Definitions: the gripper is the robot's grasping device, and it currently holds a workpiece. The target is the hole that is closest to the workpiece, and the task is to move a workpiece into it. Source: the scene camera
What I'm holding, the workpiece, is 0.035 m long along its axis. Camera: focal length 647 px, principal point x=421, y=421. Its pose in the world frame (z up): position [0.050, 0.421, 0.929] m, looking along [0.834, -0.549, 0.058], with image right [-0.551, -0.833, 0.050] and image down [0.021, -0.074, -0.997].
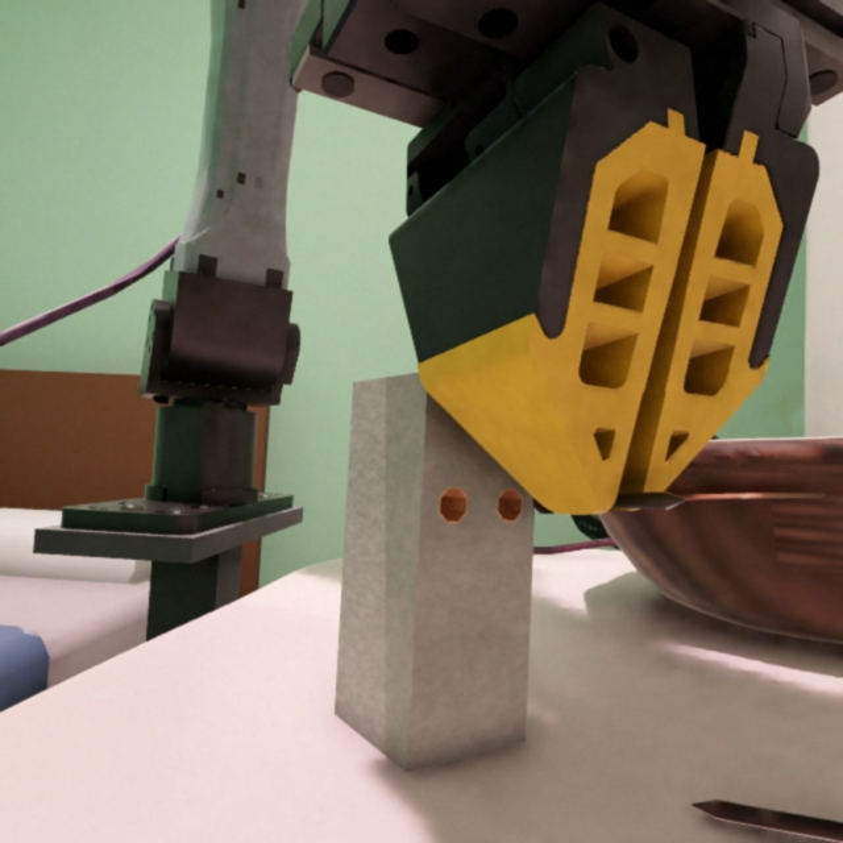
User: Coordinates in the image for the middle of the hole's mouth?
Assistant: x=510, y=505

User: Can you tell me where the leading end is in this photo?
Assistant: x=543, y=500

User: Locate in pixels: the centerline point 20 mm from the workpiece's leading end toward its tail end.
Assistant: x=615, y=500

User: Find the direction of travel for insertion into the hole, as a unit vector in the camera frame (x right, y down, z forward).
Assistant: [-0.55, 0.02, 0.83]

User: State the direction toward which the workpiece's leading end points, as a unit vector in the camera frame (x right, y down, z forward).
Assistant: [-0.47, 0.11, 0.87]

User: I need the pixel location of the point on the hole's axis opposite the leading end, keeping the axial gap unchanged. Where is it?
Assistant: x=534, y=508

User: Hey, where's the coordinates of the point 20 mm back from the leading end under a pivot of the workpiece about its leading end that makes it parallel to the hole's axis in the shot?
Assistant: x=623, y=509

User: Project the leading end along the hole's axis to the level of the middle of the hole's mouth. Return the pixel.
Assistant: x=519, y=497

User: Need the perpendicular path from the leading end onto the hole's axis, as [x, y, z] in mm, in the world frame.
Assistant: [0.0, 2.6, -1.7]

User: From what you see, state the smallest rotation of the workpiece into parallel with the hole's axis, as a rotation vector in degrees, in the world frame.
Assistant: [0, -4, 5]

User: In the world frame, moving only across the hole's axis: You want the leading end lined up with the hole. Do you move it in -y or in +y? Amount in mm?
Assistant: +y, 2.6 mm

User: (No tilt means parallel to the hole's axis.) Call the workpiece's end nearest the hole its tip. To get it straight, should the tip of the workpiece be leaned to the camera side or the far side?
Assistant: Lean it 6° to the camera side.

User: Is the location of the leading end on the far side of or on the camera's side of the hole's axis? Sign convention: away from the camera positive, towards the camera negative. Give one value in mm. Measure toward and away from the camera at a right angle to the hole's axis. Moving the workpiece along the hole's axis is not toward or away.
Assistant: 2.5

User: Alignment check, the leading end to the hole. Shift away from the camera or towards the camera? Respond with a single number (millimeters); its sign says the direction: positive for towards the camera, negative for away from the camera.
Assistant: 2.5

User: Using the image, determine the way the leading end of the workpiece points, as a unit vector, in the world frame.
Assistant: [0.99, -0.09, -0.08]

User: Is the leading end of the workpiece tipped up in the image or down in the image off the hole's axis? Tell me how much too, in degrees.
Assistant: Down, 4 degrees

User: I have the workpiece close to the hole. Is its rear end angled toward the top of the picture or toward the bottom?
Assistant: Top
